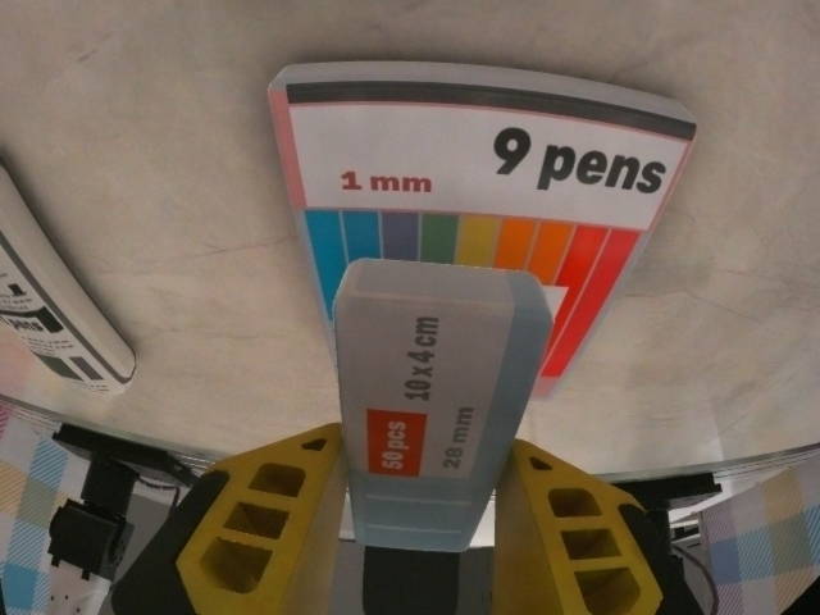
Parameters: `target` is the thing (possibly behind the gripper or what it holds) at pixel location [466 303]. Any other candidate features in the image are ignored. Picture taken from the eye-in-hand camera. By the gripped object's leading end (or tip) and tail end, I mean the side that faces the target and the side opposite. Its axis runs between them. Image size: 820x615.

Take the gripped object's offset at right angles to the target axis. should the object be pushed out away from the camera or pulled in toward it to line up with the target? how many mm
pulled in toward the camera, 2.4 mm
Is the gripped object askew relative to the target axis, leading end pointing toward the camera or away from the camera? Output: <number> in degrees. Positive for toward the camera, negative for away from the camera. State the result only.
-17.3
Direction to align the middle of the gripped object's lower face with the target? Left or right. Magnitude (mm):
11.1 mm right
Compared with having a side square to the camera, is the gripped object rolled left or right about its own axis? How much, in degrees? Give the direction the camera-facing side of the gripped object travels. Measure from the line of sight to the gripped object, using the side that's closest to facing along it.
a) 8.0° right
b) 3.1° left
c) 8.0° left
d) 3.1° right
d
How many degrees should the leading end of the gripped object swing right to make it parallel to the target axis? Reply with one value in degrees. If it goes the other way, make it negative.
+1.0
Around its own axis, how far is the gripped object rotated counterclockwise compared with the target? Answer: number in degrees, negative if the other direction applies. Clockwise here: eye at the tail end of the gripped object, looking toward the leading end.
-1.6
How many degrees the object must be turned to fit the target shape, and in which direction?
1.6° counterclockwise
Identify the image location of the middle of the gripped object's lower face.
(425,430)
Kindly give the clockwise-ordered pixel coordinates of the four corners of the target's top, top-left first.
(262,83), (705,124), (551,403), (339,393)
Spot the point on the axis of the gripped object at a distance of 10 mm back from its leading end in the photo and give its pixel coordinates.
(423,462)
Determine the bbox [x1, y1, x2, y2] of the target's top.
[262, 83, 705, 403]
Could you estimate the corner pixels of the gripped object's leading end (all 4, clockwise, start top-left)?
(345,253), (544,270), (467,518), (359,510)
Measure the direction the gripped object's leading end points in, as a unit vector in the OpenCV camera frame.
[0.06, -0.57, 0.82]
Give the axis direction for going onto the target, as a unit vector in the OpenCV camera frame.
[0.06, -0.79, 0.61]
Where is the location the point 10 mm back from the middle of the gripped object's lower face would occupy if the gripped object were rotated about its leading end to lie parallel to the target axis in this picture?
(423,467)
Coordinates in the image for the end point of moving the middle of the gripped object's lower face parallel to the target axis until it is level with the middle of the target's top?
(430,308)
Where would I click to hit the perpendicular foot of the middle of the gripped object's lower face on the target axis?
(468,428)
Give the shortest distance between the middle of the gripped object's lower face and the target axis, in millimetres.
11.3
